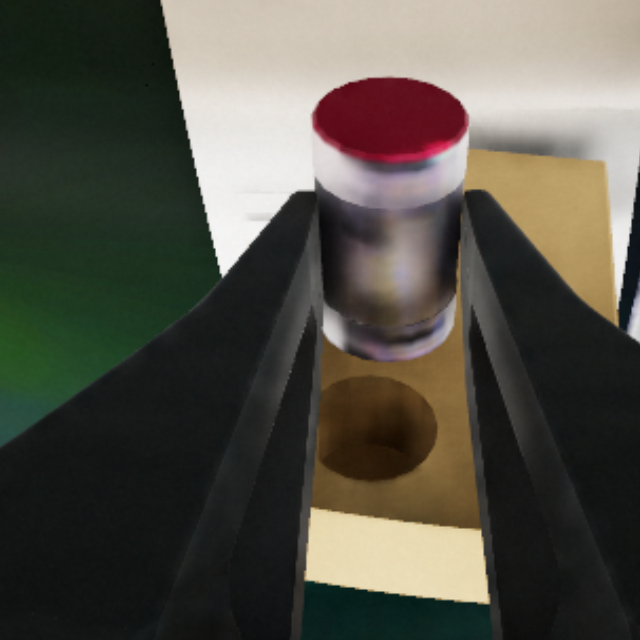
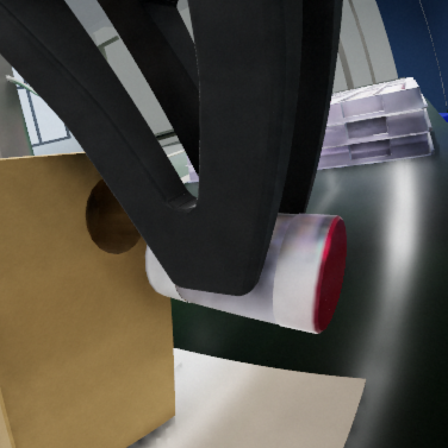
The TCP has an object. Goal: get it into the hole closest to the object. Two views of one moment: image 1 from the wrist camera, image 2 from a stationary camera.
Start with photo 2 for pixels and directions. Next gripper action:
Swing the object's tail end 4° toward the top of the picture and 3° toward the viewer, pivoting on its leading end. Shift the object 7.6 mm toward the top of the picture and 1.2 mm toward the viewer. Then slide it straight in.
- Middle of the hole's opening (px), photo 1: (370, 426)
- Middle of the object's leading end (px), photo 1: (386, 316)
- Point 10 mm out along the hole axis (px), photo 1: (372, 388)
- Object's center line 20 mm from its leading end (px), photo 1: (388, 204)
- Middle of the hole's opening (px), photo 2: (118, 214)
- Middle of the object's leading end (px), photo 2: (173, 251)
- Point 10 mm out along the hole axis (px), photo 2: (147, 214)
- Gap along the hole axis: 17.2 mm
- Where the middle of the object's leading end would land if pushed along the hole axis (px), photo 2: (120, 245)
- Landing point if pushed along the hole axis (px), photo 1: (382, 386)
